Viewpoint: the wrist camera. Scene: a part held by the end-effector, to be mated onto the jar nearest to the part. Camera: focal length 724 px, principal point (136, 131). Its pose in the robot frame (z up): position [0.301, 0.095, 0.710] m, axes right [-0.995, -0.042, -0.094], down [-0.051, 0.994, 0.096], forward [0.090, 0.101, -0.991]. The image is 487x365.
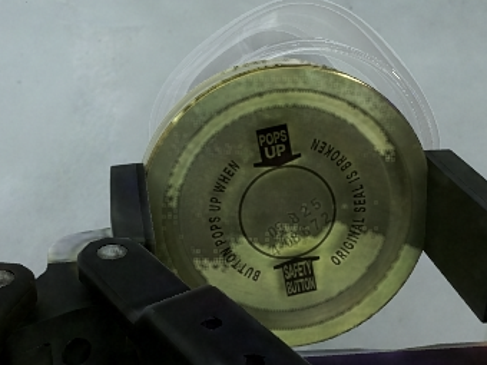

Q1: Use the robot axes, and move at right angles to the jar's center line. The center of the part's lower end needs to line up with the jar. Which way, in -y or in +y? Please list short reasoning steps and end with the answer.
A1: Move right ≈ 10.8 mm, along [-1.00, -0.04, 0.00]
Move down in the image ≈ -7.0 mm, along [-0.04, 1.00, 0.00]
y: 10.8 × -0.04 + -7.0 × 1.0 = -7.4 mm
=> -y
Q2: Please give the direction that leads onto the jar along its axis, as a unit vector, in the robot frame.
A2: [0.00, 0.00, -1.00]
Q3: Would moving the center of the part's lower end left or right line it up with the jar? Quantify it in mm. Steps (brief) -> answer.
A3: Leading end at (275, 198), jar at (313, 160)
Gap along the axis ≈ 15.3 mm
Pushed straight on, it lands at (269, 187)
Its miss has a component of 43.2 px left
Scale that way ≈ 4.01 px/mm
Offset = 43.2 / 4.01 = 10.8 mm
=> Right, 10.8 mm
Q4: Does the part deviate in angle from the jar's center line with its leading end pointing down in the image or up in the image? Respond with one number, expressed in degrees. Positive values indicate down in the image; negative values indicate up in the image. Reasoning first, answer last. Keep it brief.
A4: Leading end at (275, 198)
10 mm back along its center line: (285, 211)
If it were straight, that would be at (280, 207)
The difference has a component of 4.7 px down in the image
At about 4.47 px/mm, that's 4.7 / 4.47 = 1.1 mm
Its back end leans asin(1.1 / 10) = 6° that way, so its leading end points up in the image
=> -6
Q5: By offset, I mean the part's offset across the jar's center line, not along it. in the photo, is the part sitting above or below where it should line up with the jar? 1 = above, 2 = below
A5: 2
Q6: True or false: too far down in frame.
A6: True
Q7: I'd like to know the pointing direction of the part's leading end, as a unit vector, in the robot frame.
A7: [0.13, -0.10, -0.99]
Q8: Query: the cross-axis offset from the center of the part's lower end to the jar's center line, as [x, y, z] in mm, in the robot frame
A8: [-10.5, -7.5, 0.0]
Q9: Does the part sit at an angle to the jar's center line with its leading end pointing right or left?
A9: Left
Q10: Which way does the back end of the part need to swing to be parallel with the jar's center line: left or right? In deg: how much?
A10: Left, 7 degrees
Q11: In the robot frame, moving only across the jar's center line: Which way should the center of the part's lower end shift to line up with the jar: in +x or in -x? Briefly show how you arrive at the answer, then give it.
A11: Move right ≈ 10.8 mm, along [-1.00, -0.04, 0.00]
Move down in the image ≈ -7.0 mm, along [-0.04, 1.00, 0.00]
x: 10.8 × -1.0 + -7.0 × -0.04 = -10.5 mm
=> -x
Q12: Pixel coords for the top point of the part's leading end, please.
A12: (281, 58)
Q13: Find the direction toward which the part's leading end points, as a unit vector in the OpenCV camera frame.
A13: [-0.04, -0.20, 0.98]
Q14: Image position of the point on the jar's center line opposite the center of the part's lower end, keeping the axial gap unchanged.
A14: (323, 169)
